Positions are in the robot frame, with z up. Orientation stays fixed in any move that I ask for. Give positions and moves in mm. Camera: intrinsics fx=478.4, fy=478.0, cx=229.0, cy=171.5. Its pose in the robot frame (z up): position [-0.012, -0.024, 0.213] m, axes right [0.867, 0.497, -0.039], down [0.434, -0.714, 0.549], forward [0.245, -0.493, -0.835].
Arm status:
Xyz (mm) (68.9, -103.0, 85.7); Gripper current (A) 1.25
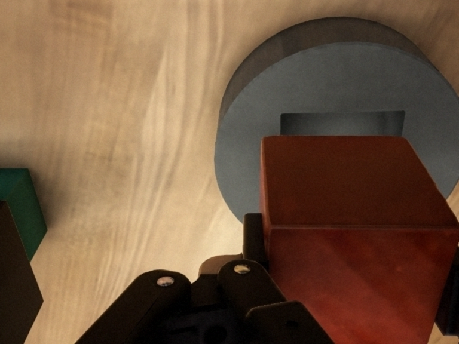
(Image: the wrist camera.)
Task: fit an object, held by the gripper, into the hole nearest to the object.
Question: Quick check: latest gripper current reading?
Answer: 1.25 A

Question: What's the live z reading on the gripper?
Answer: 85.7

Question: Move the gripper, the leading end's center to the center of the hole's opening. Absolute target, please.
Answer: (82.2, -105.2, 51.6)
